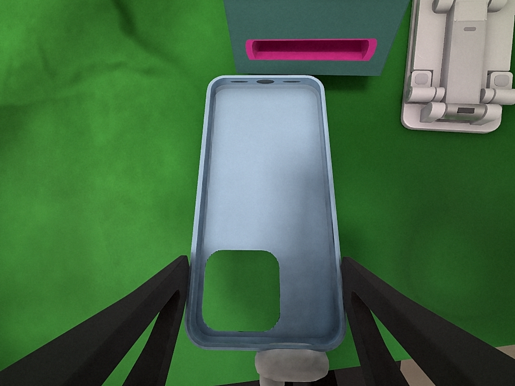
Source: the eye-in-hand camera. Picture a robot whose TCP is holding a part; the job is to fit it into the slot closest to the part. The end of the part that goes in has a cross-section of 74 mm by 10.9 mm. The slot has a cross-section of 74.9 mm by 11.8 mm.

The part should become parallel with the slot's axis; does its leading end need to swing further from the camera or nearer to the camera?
further
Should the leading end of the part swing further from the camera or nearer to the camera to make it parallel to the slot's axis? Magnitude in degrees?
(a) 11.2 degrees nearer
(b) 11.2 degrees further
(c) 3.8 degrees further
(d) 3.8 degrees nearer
b
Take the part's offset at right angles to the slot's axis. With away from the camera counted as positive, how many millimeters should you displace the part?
-10.5 mm
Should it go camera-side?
Yes.
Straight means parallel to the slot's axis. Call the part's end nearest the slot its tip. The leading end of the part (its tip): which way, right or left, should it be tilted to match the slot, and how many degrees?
Right, 10.9°
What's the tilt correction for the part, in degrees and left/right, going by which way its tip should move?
10.9° right
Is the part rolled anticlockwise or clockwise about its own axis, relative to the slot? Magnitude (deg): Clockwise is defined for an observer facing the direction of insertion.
6.0 degrees clockwise
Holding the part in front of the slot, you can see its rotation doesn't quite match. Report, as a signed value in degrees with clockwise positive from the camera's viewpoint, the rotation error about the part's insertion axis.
+6.0 degrees
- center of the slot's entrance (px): [307, 50]
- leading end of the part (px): [265, 79]
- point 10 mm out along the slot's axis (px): [306, 58]
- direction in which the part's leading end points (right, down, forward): [0.01, -0.95, 0.30]
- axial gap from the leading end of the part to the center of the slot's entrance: 24.0 mm
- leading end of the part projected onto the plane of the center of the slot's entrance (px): [270, 58]
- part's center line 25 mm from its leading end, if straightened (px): [258, 104]
